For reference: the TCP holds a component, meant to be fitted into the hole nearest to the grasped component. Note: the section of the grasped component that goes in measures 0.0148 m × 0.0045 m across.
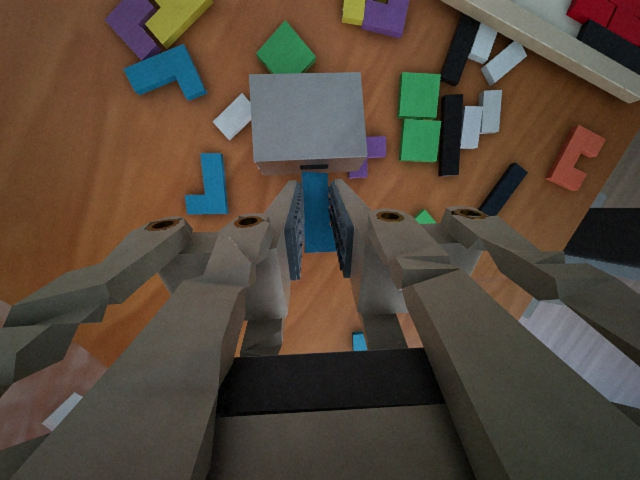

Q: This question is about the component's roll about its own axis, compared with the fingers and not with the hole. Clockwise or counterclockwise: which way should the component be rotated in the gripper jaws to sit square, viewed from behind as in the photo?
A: Counterclockwise
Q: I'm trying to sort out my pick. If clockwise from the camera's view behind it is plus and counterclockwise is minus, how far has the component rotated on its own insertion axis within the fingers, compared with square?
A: 16°
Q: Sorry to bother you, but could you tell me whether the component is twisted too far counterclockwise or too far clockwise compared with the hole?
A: Clockwise
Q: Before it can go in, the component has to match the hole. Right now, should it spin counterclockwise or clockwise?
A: counterclockwise
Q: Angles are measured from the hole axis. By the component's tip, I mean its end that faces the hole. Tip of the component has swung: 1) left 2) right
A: 2
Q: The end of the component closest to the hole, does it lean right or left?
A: It leans right.
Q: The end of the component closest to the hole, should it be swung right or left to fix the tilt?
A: It should be swung left.
